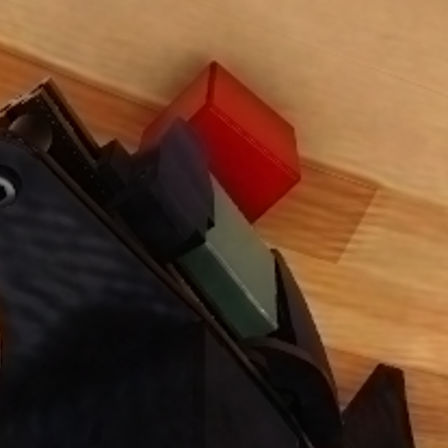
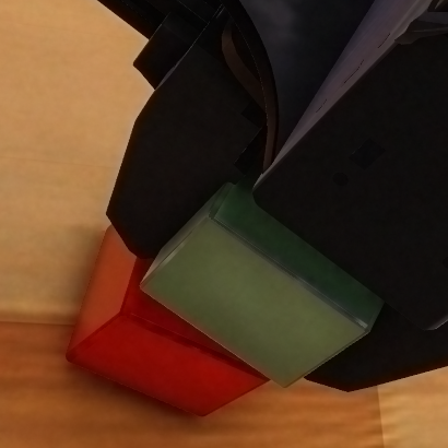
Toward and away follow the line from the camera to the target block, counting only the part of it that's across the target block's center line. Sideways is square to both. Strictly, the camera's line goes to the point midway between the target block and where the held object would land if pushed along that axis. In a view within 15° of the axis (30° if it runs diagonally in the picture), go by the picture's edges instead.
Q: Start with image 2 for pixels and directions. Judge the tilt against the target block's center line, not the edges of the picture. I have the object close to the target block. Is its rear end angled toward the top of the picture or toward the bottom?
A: Top

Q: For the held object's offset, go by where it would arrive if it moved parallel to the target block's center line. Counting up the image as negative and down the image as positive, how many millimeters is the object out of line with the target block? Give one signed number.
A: +2.5 mm

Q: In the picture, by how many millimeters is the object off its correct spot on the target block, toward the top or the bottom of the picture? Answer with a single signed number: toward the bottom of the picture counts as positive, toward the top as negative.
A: +2.5 mm

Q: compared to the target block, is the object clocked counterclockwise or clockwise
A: clockwise

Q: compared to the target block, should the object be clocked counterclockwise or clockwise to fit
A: counterclockwise

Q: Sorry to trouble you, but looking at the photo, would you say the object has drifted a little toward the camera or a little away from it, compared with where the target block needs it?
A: toward

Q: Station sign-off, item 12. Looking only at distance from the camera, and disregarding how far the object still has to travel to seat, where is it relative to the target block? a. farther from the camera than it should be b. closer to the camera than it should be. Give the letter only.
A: b

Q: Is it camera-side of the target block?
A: Yes.
